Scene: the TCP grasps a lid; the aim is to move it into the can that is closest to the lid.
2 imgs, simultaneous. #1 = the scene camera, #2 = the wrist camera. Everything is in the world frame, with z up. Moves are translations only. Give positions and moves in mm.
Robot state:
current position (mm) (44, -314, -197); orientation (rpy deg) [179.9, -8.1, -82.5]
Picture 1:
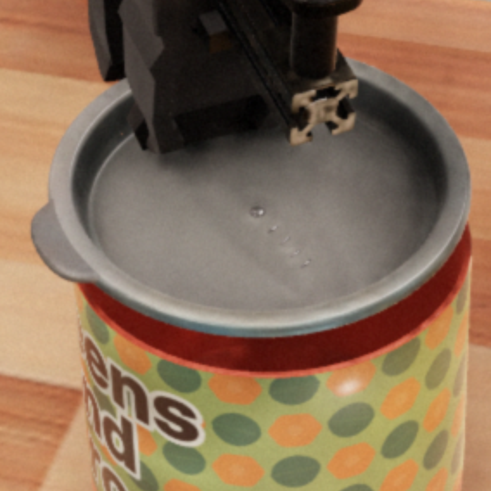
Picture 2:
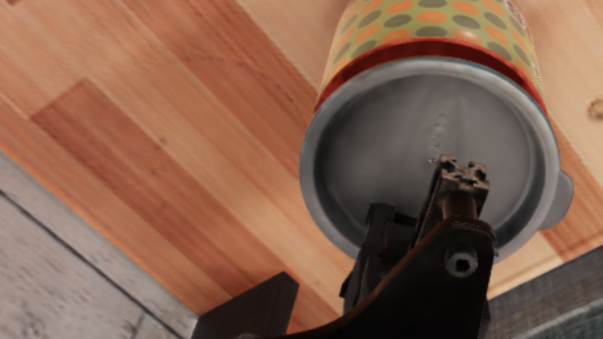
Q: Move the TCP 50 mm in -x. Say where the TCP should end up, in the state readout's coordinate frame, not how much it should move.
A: (-6, -314, -197)
